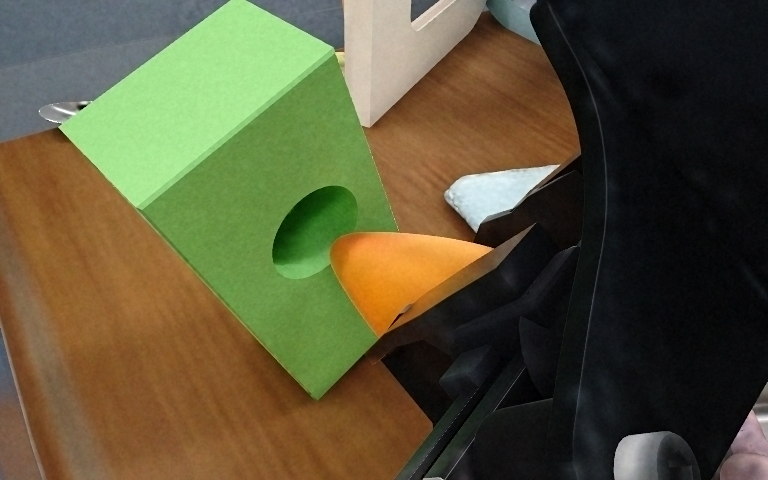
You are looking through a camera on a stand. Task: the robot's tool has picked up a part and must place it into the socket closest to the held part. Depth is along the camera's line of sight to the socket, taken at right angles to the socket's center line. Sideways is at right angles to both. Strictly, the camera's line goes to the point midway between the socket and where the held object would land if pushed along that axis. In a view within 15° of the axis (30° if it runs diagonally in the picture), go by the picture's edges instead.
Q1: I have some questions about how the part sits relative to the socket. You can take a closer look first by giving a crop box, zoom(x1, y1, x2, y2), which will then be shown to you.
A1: zoom(170, 110, 440, 380)
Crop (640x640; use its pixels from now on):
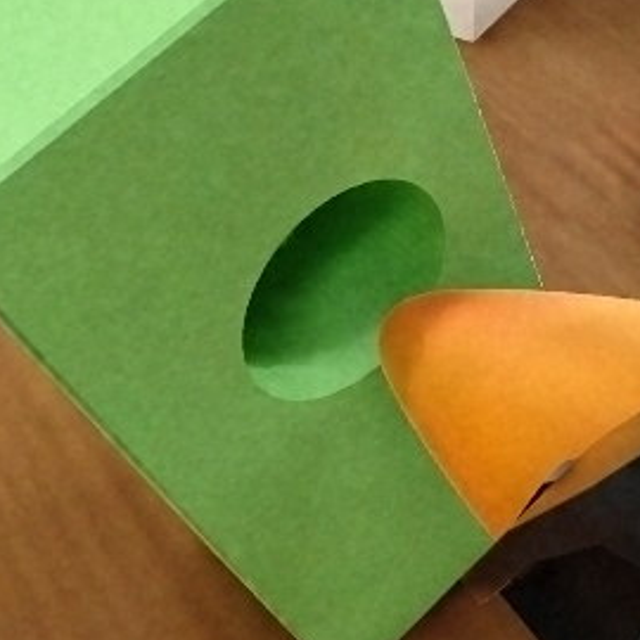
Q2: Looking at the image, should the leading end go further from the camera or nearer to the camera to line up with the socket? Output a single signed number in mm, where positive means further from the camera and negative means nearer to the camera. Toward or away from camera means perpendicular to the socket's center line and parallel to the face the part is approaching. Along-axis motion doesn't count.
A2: -3.1
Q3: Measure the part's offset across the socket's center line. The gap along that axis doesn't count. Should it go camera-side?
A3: Yes.
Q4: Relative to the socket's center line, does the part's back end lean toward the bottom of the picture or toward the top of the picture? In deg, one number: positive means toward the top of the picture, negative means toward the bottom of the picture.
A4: 8
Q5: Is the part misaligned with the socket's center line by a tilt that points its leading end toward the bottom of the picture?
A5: yes
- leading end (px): (390, 323)
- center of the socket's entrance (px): (348, 293)
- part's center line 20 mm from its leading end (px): (548, 412)
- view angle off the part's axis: 56°
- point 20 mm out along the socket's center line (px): (486, 404)
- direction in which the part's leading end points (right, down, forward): [-0.76, -0.40, 0.51]
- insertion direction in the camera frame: [-0.68, -0.51, 0.53]
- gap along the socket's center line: 4.0 mm
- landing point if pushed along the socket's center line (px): (365, 302)
